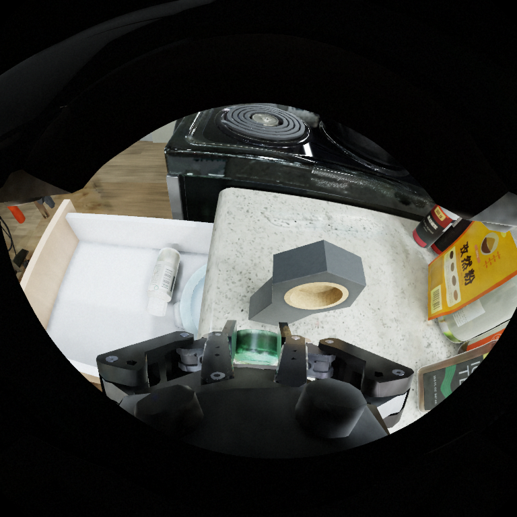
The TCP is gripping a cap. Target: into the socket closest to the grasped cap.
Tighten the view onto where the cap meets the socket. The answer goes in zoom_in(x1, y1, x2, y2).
zoom_in(140, 220, 370, 450)
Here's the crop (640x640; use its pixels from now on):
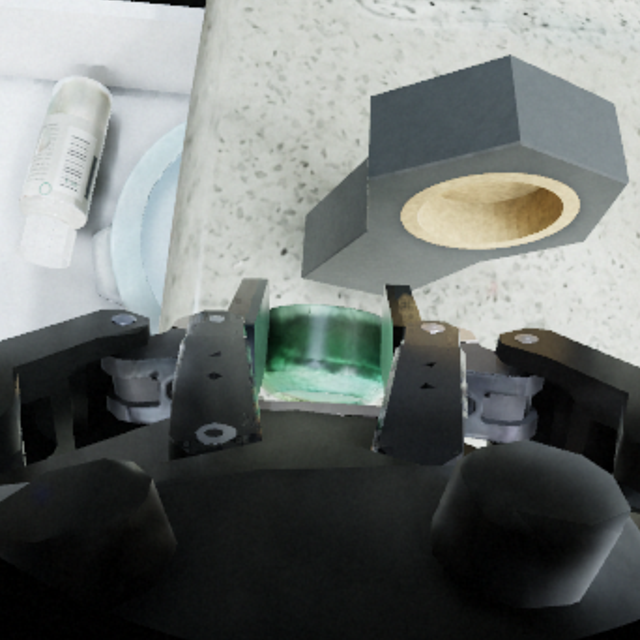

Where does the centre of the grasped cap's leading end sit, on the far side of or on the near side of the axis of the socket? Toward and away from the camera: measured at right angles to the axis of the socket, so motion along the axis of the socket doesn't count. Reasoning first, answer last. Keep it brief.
Leading end at x=326, y=322, socket at x=490, y=215
Gap along the axis ≈ 26.6 mm
Pushed straight in, it lands at x=331, y=239
Its miss has a component of 22.9 px to the far side
Scale that way ≈ 1.35 px/mm
Offset = 22.9 / 1.35 = 17.0 mm
Final answer: far side
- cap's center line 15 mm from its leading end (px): x=322, y=372
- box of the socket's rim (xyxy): [417, 181, 563, 243]
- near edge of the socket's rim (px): x=499, y=181
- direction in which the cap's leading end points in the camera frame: [0.07, -0.83, 0.55]
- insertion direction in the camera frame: [0.06, -0.83, 0.55]
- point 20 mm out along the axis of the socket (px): x=493, y=283
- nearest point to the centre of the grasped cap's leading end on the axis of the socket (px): x=494, y=306
